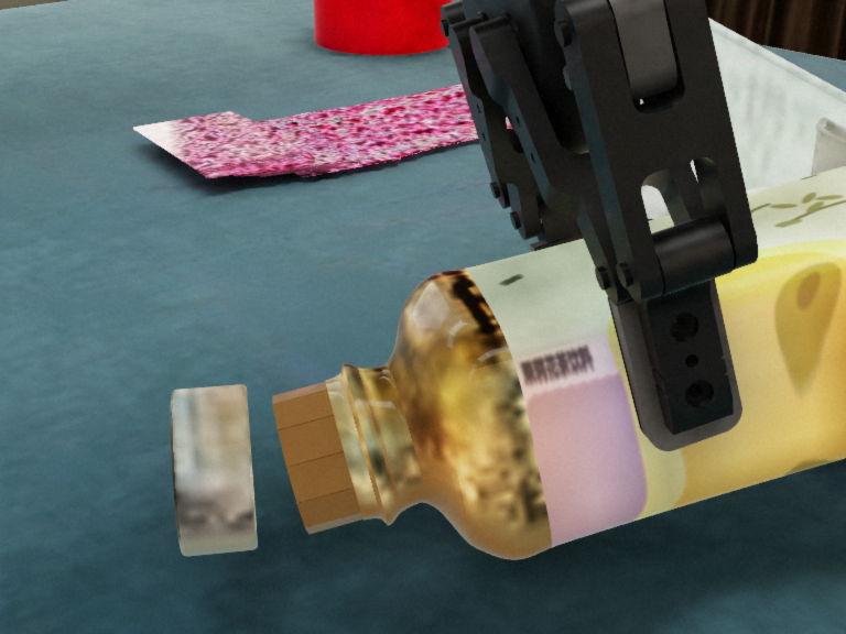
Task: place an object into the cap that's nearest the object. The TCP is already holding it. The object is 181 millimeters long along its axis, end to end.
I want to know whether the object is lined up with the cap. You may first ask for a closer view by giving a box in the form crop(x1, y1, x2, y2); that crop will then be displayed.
crop(170, 154, 650, 634)
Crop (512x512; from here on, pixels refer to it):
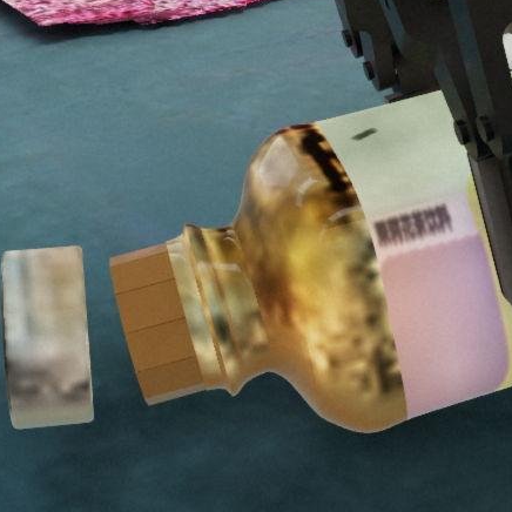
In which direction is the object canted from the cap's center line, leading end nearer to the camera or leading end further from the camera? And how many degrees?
5° further
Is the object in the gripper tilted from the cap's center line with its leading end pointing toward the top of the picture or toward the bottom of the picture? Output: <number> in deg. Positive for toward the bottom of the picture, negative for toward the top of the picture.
11
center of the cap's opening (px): (88, 333)
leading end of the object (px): (128, 331)
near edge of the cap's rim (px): (88, 333)
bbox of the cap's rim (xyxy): [82, 254, 93, 412]
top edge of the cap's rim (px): (82, 254)
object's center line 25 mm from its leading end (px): (233, 302)
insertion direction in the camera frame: [-0.99, 0.07, -0.15]
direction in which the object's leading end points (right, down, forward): [-0.96, 0.27, -0.08]
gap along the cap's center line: 9.2 mm
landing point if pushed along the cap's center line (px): (88, 335)
